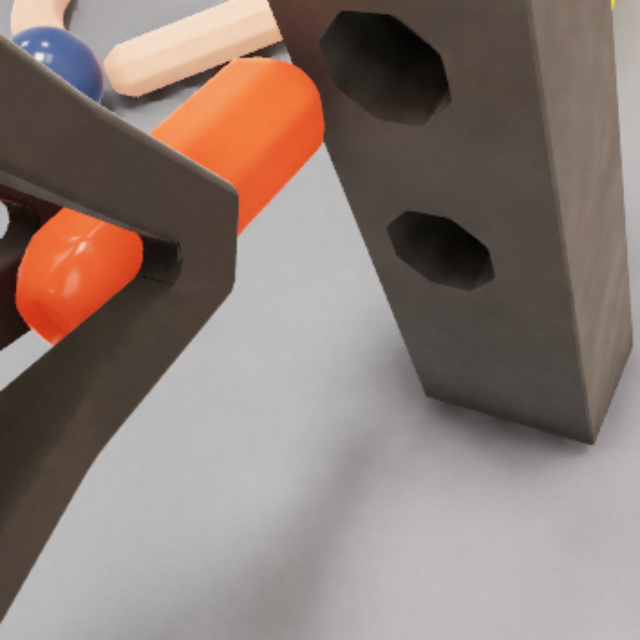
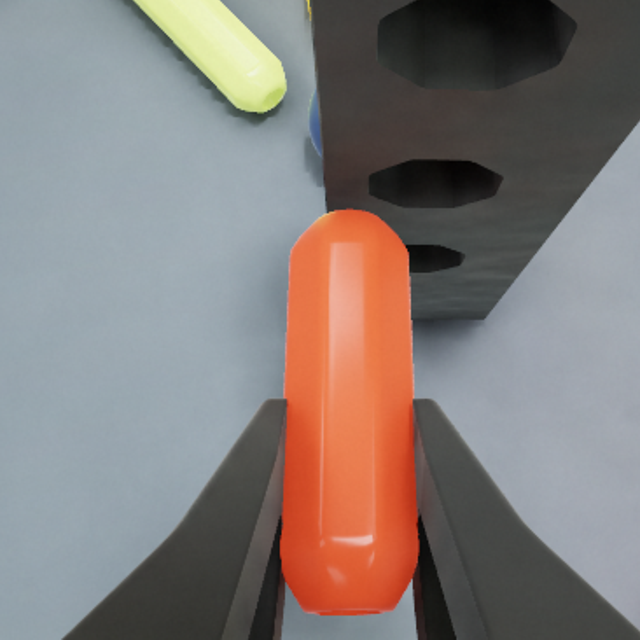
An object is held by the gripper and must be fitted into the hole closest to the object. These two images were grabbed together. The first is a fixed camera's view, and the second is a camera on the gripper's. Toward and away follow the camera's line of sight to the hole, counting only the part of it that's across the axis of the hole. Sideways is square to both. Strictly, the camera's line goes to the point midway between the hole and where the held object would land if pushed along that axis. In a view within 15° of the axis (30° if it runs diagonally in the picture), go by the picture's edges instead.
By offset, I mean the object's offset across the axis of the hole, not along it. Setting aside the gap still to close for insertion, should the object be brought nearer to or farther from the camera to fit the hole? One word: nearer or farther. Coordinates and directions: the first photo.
nearer
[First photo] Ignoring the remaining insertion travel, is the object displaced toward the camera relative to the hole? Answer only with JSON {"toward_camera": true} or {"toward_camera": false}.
{"toward_camera": false}
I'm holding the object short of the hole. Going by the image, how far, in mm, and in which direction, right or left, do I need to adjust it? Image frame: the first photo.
9.7 mm, right
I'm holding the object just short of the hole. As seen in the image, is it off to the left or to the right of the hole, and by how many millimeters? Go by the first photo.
To the left, 9.7 mm
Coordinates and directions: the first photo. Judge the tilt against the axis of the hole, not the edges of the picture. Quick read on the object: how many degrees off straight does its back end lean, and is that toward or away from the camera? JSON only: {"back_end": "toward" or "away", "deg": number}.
{"back_end": "toward", "deg": 9}
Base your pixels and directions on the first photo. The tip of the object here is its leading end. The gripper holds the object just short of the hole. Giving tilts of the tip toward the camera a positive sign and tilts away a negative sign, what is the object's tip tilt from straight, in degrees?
-9°
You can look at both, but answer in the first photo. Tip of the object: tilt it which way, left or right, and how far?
7° to the left
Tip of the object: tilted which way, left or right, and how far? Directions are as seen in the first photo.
7° to the right
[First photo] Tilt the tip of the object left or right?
Left
